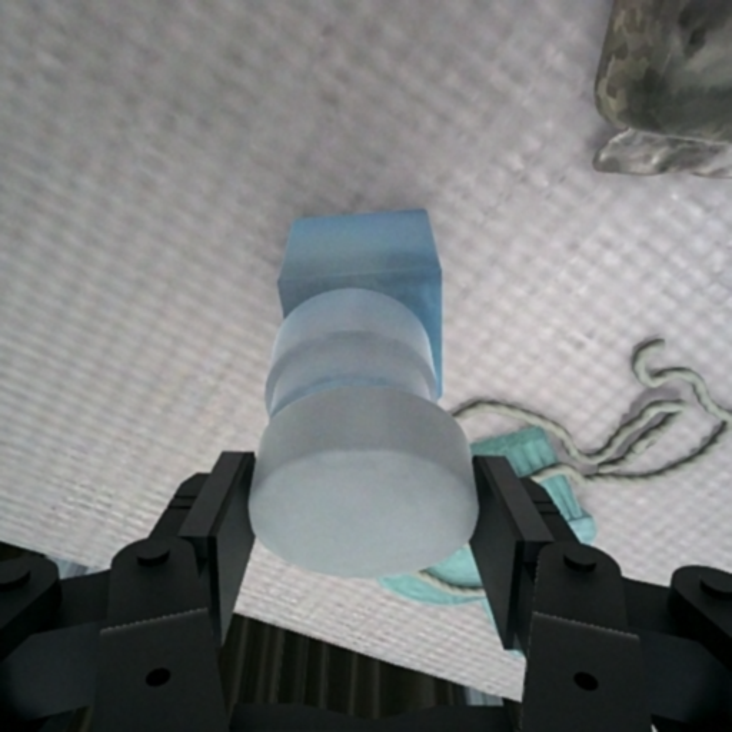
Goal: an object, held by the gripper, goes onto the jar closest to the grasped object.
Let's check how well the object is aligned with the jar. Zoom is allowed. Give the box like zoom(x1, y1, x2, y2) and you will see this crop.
zoom(190, 260, 530, 600)
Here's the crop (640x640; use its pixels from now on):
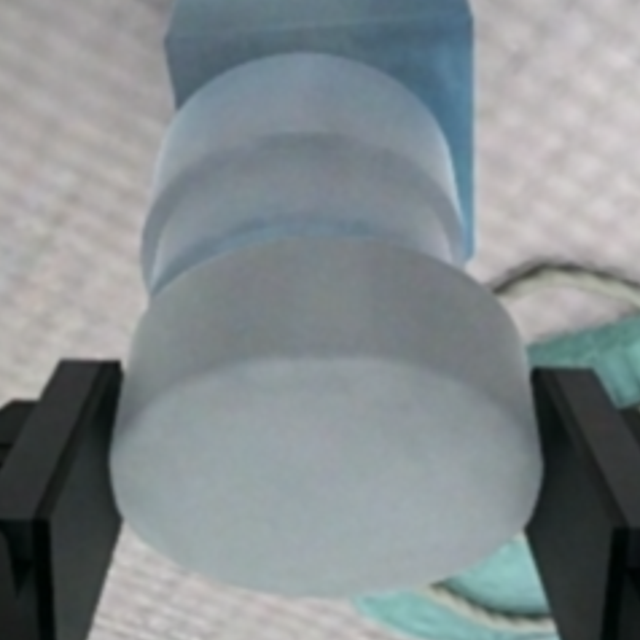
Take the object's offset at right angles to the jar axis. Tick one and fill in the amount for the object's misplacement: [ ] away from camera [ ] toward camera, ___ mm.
Toward camera, 8.1 mm
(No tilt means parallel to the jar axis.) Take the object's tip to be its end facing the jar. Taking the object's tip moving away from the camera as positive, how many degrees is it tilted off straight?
-7°
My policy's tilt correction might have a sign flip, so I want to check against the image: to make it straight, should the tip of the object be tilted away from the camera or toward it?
The tip should be tilted away from the camera.
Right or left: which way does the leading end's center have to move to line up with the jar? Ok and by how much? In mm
3.2 mm left
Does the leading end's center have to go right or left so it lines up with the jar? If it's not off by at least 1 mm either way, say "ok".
left
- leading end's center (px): [327, 371]
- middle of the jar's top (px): [303, 339]
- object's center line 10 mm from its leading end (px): [326, 437]
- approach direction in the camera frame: [-0.01, -0.58, 0.81]
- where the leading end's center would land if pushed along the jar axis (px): [325, 296]
